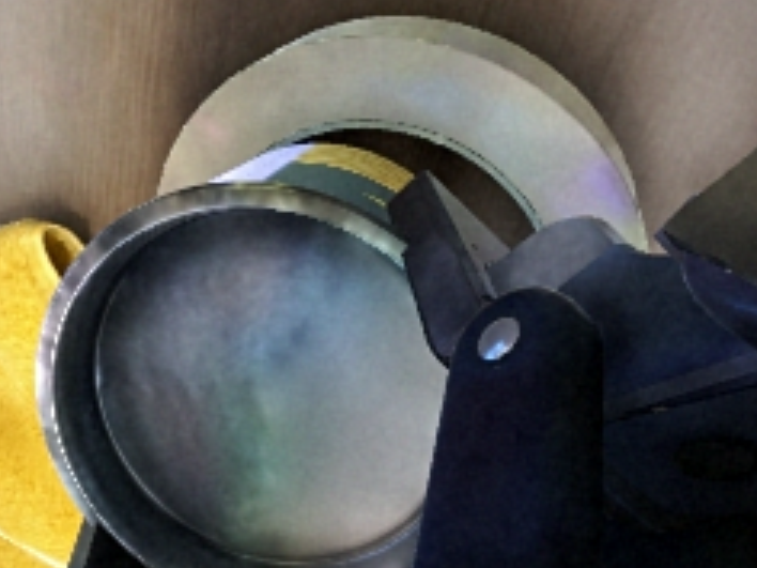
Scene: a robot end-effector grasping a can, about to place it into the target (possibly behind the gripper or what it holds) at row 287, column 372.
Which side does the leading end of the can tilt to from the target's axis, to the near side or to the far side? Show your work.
Leading end at (321, 289)
50 mm back along its center line: (266, 403)
If it were straight, that would be at (226, 458)
The difference has a component of 58.6 px to the near side
At about 4.55 px/mm, that's 58.6 / 4.55 = 12.9 mm
Its back end leans asin(12.9 / 50) = 15° that way, so its leading end points to the far side
So: Far side
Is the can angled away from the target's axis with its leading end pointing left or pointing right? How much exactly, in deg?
Left, 2°
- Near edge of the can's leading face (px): (384, 157)
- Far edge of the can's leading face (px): (267, 405)
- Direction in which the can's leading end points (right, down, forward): [0.20, -0.24, 0.95]
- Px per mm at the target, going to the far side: 3.6
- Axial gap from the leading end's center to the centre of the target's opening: 10.9 mm
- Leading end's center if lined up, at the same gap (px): (361, 313)
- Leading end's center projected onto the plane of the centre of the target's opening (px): (335, 265)
